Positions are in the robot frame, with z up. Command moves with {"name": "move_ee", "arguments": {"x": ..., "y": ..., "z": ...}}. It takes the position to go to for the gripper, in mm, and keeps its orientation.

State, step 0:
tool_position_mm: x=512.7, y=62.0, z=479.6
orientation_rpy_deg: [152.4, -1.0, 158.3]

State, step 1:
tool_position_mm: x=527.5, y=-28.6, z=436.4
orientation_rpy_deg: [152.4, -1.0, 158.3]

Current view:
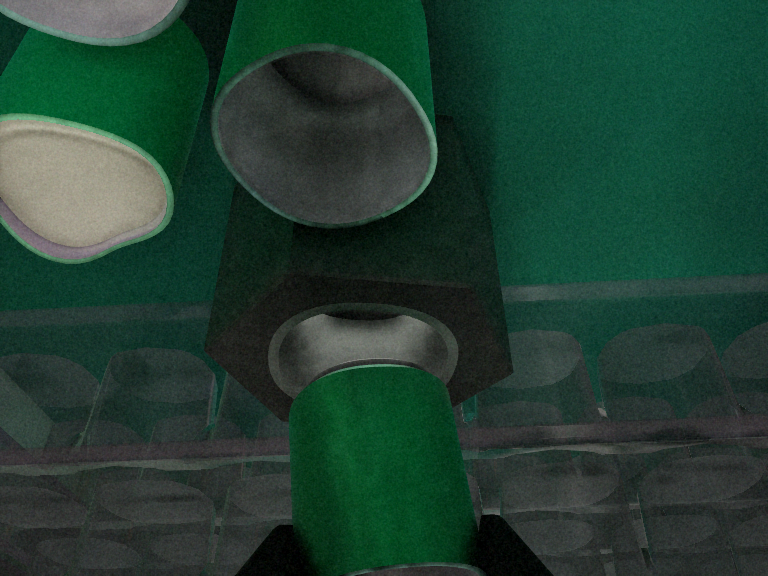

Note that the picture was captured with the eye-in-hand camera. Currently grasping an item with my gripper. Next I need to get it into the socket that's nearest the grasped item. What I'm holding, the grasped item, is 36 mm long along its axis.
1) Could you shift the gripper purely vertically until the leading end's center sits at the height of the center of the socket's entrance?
{"name": "move_ee", "arguments": {"x": 527.5, "y": -28.6, "z": 433.0}}
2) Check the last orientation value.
[152.4, -1.0, 158.3]
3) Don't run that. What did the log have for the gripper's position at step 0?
x=512.7, y=62.0, z=479.6
